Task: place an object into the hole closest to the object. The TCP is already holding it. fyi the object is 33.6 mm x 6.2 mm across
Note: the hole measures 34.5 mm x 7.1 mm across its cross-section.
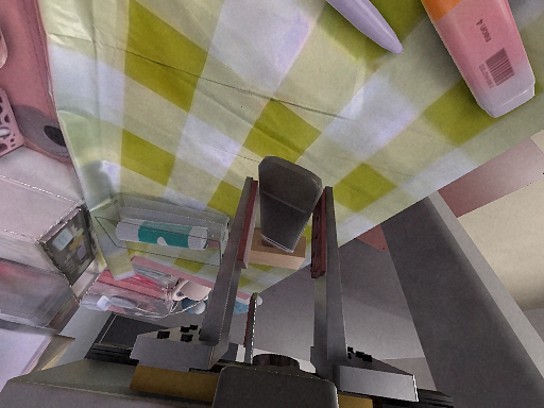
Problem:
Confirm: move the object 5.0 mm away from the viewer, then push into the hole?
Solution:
Not yet. Roll the object 21 degrees anticlockwise, as seen from its back end. Then make that move, and guide it straight in.
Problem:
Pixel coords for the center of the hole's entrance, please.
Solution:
[277, 244]
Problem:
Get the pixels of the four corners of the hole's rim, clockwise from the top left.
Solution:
[261, 239], [293, 243], [293, 250], [260, 245]
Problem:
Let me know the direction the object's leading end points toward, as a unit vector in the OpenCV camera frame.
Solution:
[-0.03, 0.47, 0.88]
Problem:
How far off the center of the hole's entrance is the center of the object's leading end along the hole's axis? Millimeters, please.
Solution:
Can't tell exactly at this size: roughly 10 to 32 mm. A closer look would settle it.
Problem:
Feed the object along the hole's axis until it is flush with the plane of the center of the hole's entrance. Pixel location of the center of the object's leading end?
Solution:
[276, 249]
